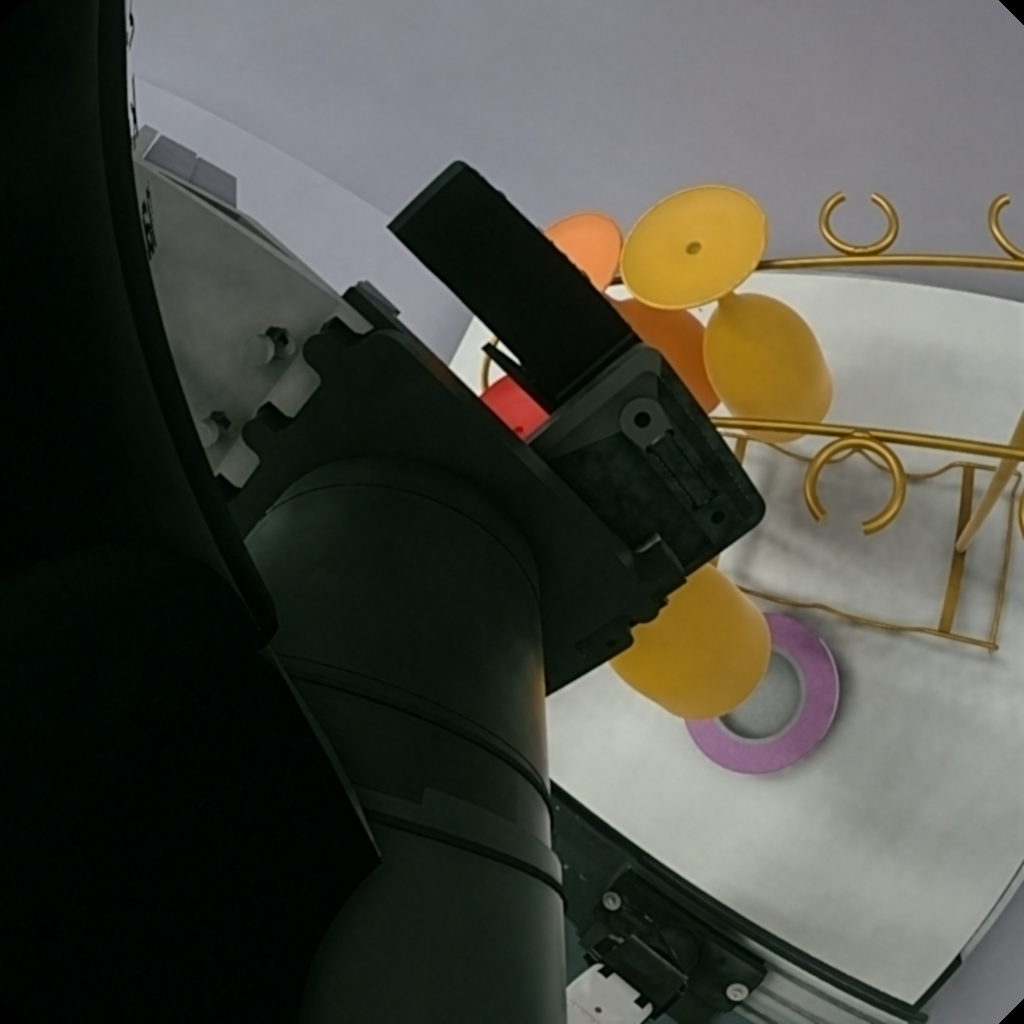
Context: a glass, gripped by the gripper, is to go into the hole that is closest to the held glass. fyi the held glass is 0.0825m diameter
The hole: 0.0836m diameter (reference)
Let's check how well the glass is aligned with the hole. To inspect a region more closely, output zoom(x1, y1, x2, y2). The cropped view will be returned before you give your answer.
zoom(600, 560, 880, 840)
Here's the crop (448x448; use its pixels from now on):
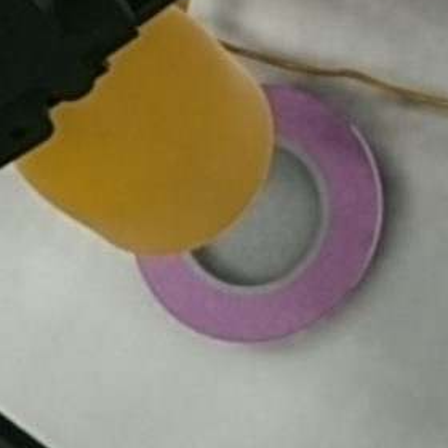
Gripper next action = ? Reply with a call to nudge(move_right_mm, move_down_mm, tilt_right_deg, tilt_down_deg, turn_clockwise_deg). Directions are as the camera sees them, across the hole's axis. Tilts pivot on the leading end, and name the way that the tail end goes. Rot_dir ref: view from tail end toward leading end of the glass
nudge(-10.3, 26.6, 4, 16, 0)
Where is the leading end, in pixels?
[169, 150]
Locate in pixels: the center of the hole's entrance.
[249, 214]
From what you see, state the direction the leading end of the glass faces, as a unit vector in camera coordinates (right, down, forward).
[0.68, 0.53, 0.51]
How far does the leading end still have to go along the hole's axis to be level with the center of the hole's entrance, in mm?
Can't tell exactly from nearly end-on: roughly 133 to 180 mm. A side view would help.
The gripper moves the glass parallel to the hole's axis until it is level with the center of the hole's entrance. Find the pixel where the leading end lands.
[262, 165]
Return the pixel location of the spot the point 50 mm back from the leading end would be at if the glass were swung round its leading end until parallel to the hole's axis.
[119, 141]
